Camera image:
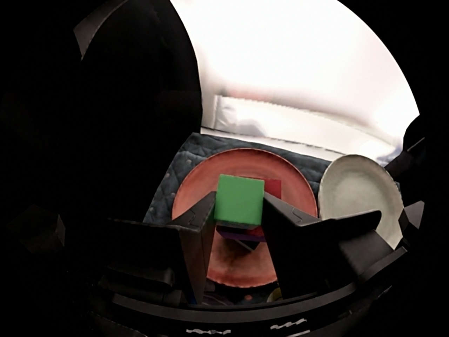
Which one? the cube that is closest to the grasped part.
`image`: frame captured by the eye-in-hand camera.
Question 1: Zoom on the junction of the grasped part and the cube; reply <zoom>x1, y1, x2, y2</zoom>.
<zoom>140, 140, 330, 330</zoom>
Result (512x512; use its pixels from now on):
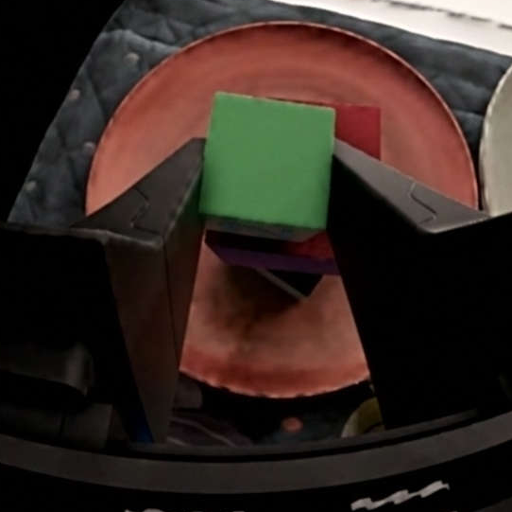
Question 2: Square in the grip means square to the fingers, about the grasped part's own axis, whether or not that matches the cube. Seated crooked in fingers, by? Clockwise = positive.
+9°
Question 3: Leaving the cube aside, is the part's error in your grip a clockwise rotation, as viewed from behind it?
Yes
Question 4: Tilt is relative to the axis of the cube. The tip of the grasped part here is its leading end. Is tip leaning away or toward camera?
away
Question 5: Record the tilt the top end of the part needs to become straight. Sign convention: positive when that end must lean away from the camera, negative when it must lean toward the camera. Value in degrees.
4°
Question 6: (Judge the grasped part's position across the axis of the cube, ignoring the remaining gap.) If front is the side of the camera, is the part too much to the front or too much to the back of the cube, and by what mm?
Too much to the front, 6 mm.
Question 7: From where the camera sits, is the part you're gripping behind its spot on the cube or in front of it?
In front
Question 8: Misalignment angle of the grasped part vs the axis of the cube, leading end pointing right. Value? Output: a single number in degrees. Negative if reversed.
-7
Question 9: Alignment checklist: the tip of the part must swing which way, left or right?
right
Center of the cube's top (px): (299, 172)
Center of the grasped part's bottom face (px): (258, 186)
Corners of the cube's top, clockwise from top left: (230, 92), (381, 105), (376, 262), (202, 243)
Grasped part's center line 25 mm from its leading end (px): (267, 162)
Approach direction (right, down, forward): [0.10, 0.52, 0.85]
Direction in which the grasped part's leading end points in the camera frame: [-0.01, 0.46, 0.89]
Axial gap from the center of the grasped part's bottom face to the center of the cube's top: 5 mm
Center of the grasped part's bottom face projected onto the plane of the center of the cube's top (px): (259, 191)
